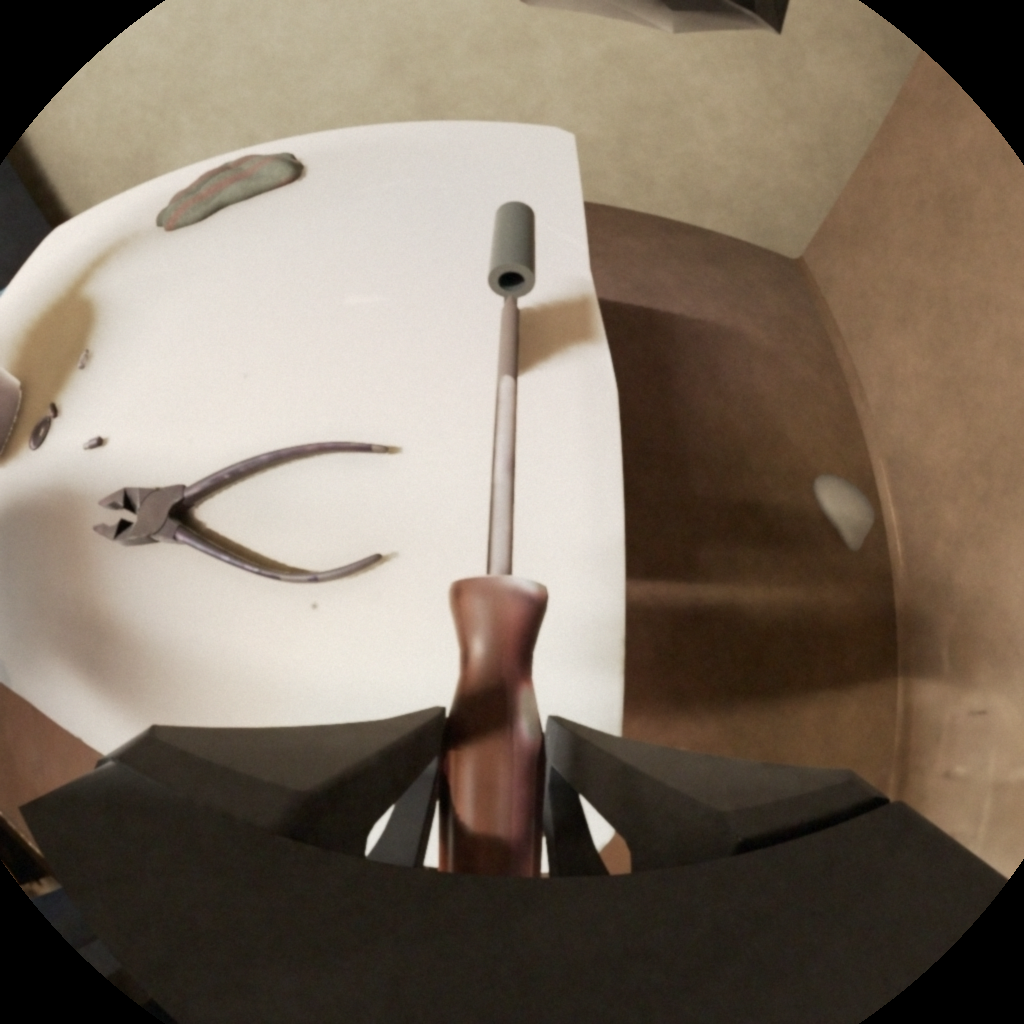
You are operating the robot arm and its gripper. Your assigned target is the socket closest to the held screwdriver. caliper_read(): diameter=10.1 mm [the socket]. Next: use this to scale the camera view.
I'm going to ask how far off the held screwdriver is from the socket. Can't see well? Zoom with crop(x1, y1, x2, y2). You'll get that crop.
crop(440, 240, 600, 400)
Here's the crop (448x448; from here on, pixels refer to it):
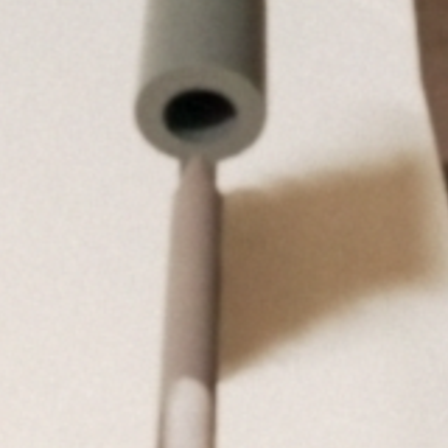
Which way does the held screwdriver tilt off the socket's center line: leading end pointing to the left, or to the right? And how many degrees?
0 degrees
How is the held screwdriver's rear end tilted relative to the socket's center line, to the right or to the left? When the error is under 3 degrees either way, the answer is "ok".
ok
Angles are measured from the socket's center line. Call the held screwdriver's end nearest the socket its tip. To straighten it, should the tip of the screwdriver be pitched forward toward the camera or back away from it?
The tip should be pitched forward toward the camera.
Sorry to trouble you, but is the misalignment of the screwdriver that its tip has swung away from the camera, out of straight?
Yes
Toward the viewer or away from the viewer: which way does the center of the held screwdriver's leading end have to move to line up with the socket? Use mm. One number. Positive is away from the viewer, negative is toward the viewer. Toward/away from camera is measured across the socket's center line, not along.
3.7
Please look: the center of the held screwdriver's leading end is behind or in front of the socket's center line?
In front
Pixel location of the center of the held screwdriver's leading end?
[199, 159]
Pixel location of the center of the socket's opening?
[200, 116]
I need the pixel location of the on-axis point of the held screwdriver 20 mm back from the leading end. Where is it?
[193, 269]
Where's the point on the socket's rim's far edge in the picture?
[198, 144]
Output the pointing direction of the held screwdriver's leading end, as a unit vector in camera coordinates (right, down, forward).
[0.03, -0.93, 0.36]
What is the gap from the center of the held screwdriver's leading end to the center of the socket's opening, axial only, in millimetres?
13.2
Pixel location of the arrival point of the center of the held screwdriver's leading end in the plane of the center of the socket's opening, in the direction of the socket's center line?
[202, 95]
